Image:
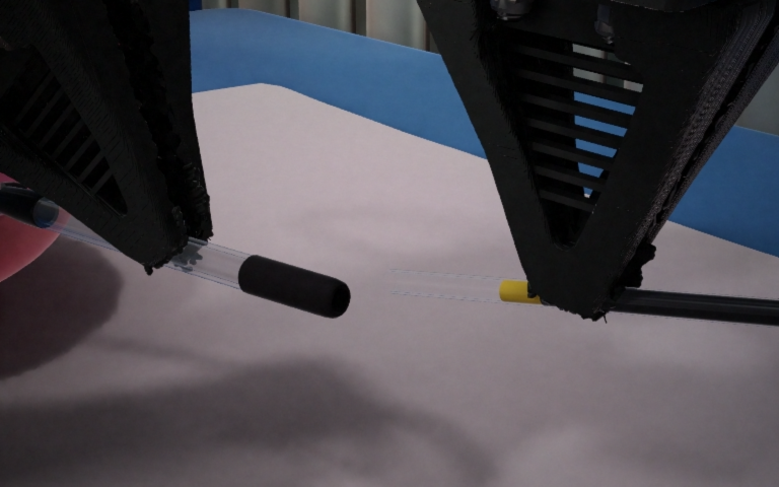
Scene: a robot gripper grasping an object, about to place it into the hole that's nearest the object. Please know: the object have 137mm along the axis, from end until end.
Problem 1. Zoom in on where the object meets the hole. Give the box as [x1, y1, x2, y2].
[290, 190, 510, 410]
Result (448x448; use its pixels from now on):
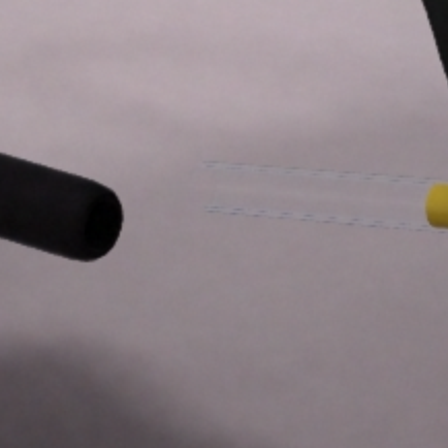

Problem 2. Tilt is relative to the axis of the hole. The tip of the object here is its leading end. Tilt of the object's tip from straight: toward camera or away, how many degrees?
Away, 4°

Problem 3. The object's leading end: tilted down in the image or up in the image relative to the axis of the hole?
down

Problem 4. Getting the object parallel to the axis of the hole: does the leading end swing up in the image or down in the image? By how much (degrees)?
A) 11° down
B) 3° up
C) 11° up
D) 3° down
C

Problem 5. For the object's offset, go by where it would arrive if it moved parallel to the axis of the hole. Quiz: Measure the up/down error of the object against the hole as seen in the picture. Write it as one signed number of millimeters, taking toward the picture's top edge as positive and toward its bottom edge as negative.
+8 mm

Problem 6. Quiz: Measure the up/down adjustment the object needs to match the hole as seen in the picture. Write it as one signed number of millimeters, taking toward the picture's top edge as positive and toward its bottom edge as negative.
-8 mm

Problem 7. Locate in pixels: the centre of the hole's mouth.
(100, 225)

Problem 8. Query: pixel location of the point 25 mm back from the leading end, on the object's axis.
(389, 201)

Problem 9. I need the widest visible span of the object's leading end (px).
50 px

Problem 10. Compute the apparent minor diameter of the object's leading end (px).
29 px

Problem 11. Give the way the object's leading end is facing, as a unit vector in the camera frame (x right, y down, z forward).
[-0.80, -0.05, 0.59]

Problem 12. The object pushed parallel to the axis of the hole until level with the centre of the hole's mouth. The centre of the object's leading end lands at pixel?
(119, 158)
